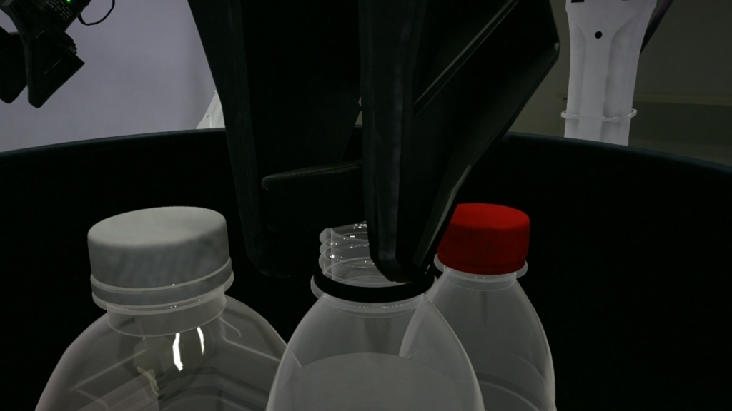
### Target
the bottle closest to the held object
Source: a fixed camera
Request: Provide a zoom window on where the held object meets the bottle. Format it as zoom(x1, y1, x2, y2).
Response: zoom(150, 71, 490, 411)
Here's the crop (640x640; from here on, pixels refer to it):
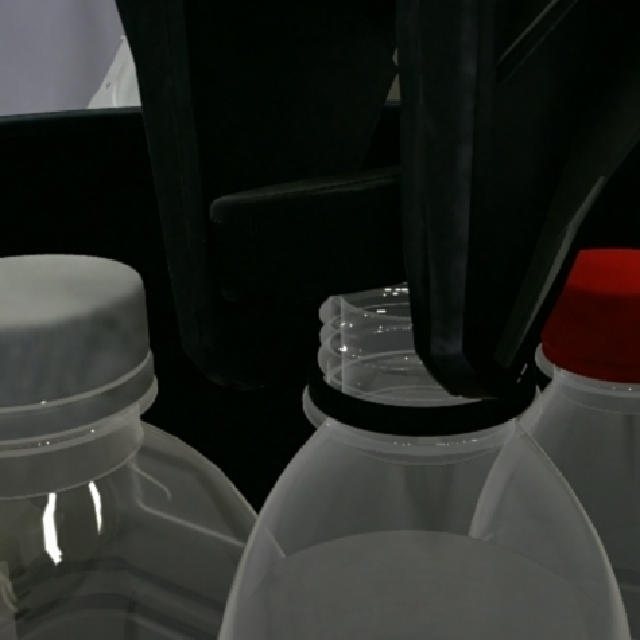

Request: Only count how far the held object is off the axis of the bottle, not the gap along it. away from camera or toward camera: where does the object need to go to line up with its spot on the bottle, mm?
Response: away from camera, 9.7 mm

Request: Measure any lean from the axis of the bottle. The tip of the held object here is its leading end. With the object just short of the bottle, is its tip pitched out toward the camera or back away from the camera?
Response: Out toward the camera

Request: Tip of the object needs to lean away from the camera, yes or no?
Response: Yes

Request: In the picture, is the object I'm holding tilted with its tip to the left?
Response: No

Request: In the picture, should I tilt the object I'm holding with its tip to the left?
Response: Yes

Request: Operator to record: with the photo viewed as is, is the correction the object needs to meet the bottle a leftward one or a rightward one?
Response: Rightward

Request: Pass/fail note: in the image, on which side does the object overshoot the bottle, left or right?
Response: Left

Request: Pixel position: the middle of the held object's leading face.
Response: (347, 274)

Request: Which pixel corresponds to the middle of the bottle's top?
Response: (422, 289)

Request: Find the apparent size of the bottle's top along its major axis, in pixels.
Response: 187 px

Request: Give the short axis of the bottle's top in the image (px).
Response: 57 px

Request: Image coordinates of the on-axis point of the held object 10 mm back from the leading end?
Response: (333, 192)

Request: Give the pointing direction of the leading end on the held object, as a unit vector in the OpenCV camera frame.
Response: [0.15, 0.98, 0.13]

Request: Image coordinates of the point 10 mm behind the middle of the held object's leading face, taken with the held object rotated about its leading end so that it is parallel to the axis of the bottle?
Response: (345, 193)

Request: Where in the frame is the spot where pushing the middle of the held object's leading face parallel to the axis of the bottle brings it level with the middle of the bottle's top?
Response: (347, 314)
